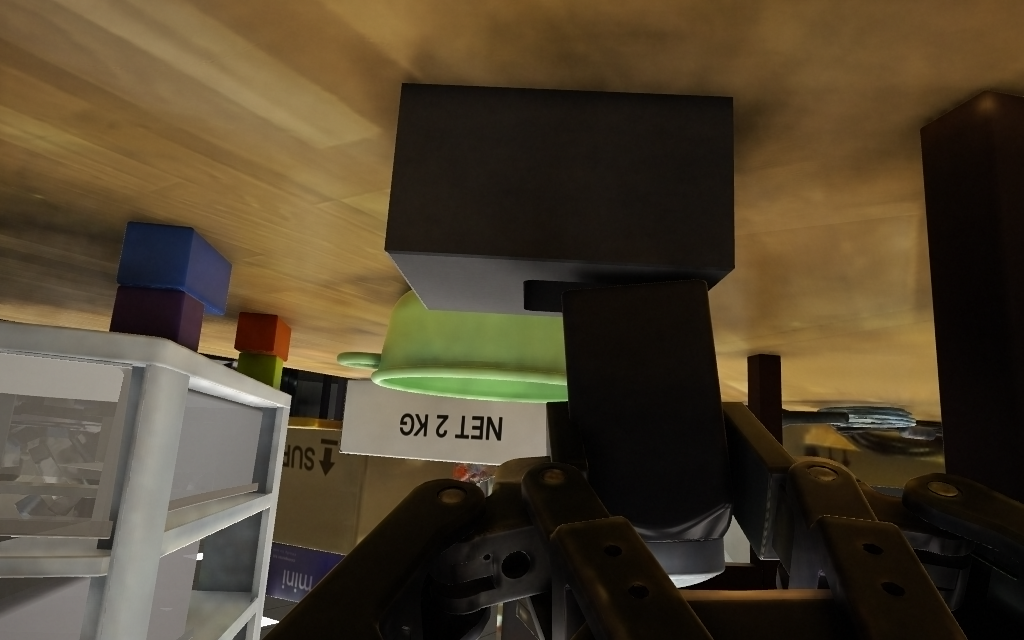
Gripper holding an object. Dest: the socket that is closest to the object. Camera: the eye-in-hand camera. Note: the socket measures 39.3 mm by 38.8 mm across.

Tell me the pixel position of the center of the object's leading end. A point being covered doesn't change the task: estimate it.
[633, 303]
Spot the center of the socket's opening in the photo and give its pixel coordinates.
[589, 300]
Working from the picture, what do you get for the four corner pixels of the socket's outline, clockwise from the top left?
[523, 279], [671, 287], [644, 317], [523, 310]
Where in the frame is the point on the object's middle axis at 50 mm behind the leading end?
[647, 496]
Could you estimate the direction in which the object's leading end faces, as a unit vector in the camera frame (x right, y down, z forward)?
[-0.02, -0.97, 0.26]
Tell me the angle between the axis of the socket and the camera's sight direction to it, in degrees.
76°
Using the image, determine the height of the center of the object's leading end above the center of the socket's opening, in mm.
4.2 mm
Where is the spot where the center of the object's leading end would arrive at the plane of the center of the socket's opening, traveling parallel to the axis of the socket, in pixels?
[634, 288]
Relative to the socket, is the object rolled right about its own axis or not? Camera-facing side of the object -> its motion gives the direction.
No
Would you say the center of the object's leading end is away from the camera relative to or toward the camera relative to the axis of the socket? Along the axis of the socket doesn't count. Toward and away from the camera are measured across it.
Toward
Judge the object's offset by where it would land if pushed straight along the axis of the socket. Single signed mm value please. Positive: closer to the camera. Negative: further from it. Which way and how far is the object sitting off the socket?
14.3
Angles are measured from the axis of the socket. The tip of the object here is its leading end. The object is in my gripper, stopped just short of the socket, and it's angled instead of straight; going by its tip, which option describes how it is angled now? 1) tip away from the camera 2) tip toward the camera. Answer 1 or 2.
1
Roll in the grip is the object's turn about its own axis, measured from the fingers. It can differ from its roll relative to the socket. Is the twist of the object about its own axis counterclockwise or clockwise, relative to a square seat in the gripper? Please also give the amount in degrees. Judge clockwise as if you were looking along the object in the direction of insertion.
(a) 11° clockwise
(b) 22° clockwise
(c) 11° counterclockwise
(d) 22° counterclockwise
c
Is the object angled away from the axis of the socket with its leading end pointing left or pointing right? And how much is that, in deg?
Left, 5°
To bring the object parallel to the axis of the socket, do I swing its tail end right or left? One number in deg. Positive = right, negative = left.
-5
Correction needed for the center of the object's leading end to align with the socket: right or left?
Left
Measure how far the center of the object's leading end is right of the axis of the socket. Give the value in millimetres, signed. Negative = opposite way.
12.3
